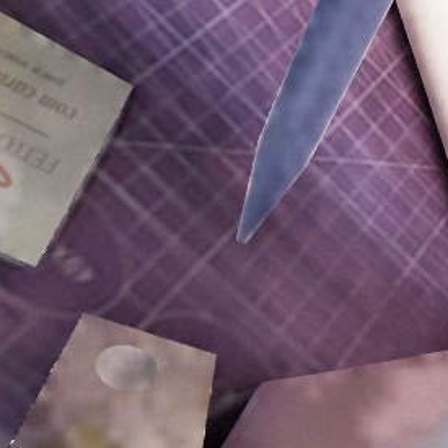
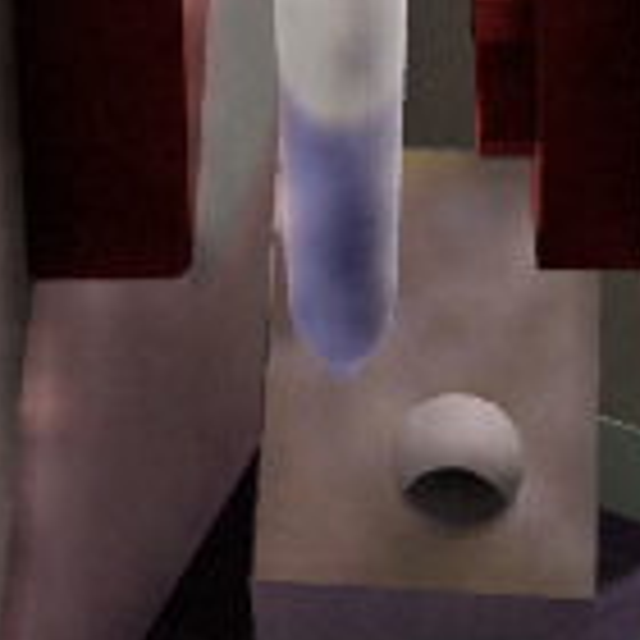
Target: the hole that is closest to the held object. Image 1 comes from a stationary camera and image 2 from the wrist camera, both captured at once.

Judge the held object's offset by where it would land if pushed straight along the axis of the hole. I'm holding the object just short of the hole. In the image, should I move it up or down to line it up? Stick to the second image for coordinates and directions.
up
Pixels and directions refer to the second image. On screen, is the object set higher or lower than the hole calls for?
lower
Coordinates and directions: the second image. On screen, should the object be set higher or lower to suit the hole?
higher
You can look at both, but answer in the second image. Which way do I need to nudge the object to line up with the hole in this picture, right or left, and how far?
Right, 8.6 mm
